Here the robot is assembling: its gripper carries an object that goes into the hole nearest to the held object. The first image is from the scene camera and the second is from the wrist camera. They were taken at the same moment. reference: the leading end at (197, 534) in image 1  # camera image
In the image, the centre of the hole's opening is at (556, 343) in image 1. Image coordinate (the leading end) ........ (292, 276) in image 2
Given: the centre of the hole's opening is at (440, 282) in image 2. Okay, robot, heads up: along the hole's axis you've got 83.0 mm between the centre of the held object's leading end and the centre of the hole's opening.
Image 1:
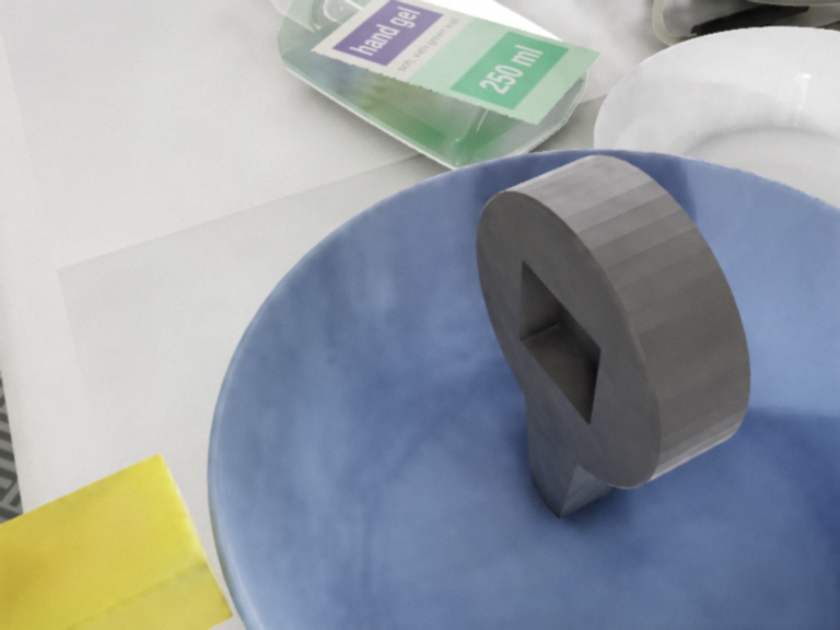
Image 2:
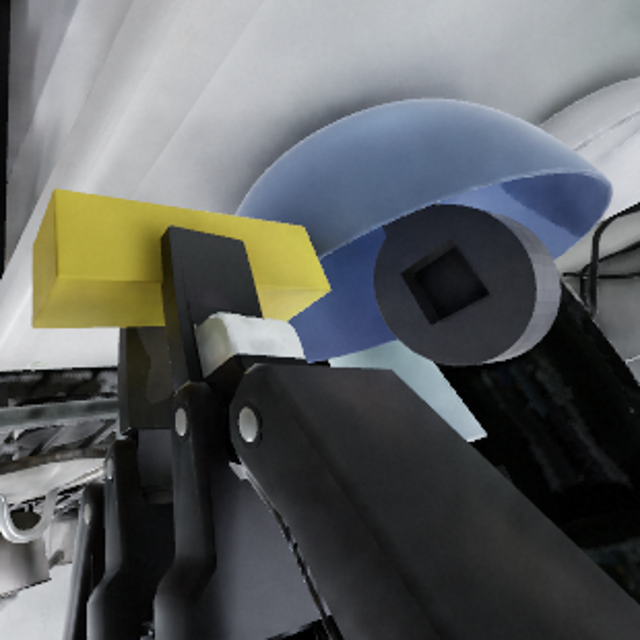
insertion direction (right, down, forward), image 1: [0.88, -0.39, 0.28]
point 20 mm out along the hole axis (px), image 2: (413, 281)

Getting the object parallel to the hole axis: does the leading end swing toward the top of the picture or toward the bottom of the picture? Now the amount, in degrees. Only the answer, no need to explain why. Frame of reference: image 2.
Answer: 1 degree up

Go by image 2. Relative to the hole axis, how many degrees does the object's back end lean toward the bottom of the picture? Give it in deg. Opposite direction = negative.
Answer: -1

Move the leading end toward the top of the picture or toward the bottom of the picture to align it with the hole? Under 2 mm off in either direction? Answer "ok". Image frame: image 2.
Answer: ok

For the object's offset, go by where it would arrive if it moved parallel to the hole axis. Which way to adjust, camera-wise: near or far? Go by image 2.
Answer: Near.

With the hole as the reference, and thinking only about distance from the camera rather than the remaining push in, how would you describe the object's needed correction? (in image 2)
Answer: Closer to the camera

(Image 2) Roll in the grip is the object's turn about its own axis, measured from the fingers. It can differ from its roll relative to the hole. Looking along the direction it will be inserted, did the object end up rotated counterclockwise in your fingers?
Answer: No

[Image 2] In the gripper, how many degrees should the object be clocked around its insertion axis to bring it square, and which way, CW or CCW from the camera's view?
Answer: 2° CCW
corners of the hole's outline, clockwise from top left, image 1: (522, 258), (601, 348), (589, 426), (519, 338)
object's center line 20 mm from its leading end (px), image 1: (95, 584)
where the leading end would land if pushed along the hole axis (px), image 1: (564, 358)
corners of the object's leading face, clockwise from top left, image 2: (260, 265), (304, 225), (332, 290), (281, 325)
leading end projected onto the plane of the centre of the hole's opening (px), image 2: (432, 282)
